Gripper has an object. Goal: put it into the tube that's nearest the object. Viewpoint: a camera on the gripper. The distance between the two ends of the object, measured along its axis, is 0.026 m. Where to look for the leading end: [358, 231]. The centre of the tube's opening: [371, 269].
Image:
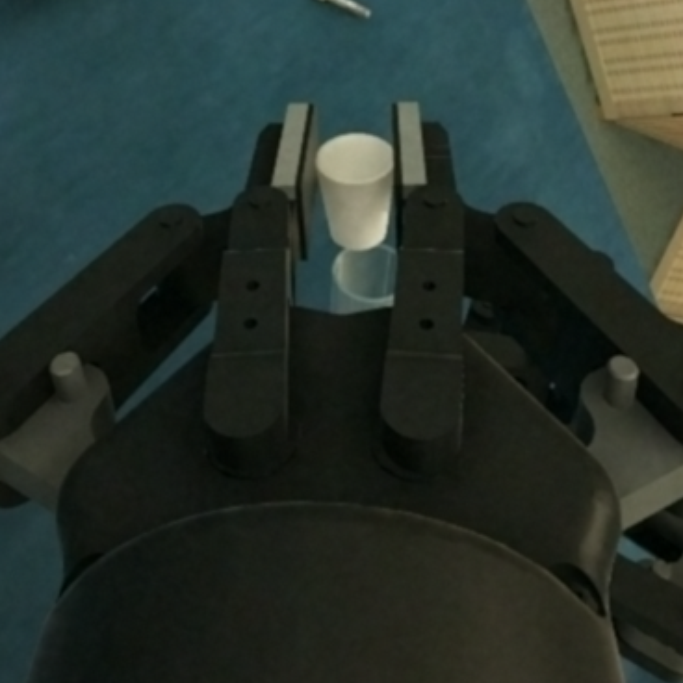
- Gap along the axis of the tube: 0.58 cm
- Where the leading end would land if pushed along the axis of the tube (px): [356, 246]
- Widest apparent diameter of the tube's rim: 69 px
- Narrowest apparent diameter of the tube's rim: 52 px

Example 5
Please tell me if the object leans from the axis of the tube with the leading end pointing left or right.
Right

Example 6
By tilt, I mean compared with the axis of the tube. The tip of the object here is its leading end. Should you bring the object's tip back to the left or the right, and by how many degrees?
The left, 5°

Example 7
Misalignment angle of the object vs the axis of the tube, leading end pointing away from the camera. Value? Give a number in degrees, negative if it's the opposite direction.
-2

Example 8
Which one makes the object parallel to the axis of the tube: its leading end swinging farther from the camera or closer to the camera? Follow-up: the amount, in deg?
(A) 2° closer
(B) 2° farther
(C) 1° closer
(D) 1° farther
B
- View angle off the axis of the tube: 42°

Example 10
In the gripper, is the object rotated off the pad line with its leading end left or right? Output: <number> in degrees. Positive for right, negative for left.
0

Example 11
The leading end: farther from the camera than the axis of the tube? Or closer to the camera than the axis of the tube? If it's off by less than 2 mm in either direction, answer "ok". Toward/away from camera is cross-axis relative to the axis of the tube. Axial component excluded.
Farther
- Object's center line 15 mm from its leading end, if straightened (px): [361, 192]
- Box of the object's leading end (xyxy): [330, 212, 386, 252]
